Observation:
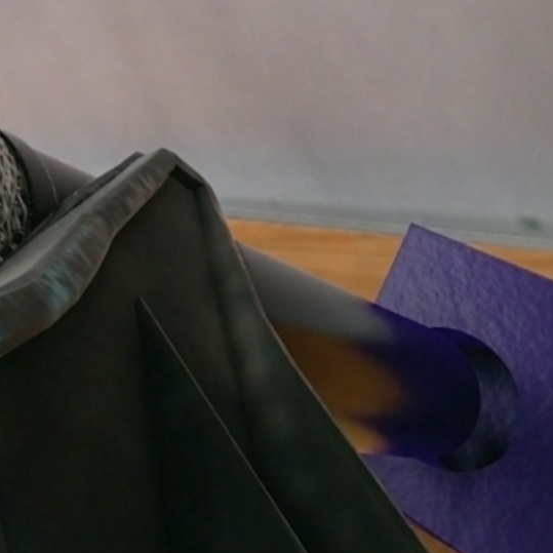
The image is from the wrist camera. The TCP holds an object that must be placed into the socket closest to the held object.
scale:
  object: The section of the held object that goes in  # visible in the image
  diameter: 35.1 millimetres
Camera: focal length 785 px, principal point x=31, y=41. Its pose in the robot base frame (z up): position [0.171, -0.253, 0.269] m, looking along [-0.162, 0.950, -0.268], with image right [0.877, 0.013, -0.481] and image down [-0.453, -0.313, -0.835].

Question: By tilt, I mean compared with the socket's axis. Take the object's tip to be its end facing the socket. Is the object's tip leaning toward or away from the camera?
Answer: It's leaning away from the camera.

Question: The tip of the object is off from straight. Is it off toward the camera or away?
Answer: away

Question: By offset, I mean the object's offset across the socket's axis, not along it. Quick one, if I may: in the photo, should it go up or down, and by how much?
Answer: Up, 2 mm

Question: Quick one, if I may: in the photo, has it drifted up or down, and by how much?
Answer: Down, 2 mm

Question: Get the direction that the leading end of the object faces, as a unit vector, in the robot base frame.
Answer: [0.29, 0.51, -0.81]

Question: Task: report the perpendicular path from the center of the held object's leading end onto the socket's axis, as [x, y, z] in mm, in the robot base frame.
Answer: [3.4, -1.4, 0.3]

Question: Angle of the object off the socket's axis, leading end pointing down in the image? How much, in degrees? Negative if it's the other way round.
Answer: -3

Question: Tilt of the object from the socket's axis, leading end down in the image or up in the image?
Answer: Up

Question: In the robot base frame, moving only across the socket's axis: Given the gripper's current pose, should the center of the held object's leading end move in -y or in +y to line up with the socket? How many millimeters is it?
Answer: -y, 1 mm

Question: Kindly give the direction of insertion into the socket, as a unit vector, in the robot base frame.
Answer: [0.27, 0.46, -0.85]

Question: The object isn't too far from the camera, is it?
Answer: Yes, it is.

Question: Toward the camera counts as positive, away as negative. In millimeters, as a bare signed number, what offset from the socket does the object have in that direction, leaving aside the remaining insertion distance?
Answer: -3

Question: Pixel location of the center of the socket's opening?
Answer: x=444, y=396

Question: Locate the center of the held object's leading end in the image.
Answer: x=412, y=388

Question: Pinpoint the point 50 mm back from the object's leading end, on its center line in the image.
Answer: x=342, y=368

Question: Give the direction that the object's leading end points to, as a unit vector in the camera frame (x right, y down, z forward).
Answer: [0.65, 0.38, 0.65]

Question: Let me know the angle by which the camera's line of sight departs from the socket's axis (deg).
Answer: 18°

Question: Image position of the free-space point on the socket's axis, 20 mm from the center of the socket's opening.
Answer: x=421, y=384

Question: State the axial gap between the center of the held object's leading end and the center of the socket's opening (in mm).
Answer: 16 mm

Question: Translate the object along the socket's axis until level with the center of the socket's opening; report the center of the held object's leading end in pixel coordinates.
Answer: x=431, y=397
